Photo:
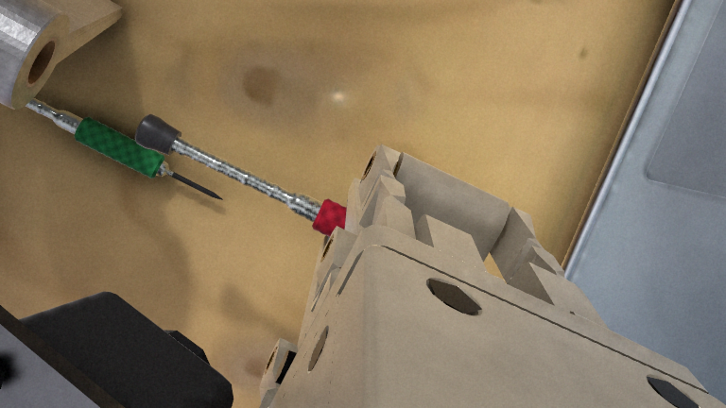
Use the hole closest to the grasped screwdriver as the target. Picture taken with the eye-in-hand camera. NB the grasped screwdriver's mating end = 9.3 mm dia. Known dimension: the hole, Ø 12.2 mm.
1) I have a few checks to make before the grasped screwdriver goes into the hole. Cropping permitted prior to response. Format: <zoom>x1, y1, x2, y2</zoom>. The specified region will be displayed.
<zoom>0, 0, 320, 320</zoom>
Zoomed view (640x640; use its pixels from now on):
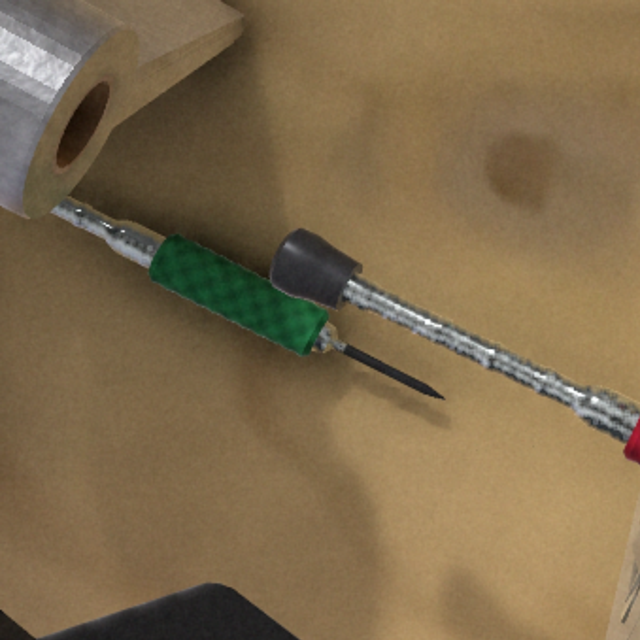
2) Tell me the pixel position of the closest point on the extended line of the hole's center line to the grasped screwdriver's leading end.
(287, 232)
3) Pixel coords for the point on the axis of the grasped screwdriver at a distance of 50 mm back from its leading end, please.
(609, 412)
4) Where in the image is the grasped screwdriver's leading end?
(283, 255)
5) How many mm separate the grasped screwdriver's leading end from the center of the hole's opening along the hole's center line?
27.3 mm
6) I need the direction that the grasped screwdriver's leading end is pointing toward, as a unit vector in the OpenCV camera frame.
[-0.90, -0.44, -0.06]
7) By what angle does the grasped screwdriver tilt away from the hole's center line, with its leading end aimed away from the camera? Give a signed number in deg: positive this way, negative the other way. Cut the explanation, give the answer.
11
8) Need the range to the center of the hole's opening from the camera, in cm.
18.4 cm
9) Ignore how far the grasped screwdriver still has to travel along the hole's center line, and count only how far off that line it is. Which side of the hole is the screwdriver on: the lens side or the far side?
the far side
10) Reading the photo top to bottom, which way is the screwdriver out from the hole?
Toward the bottom
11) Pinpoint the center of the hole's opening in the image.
(83, 124)
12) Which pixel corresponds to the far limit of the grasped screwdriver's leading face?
(292, 259)
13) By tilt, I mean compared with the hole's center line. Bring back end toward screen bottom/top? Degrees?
Toward screen bottom, 2°
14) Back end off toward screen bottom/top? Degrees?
Toward screen top, 2°
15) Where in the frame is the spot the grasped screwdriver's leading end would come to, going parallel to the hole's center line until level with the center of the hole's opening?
(91, 154)
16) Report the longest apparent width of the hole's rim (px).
97 px
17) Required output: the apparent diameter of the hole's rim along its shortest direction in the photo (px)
27 px
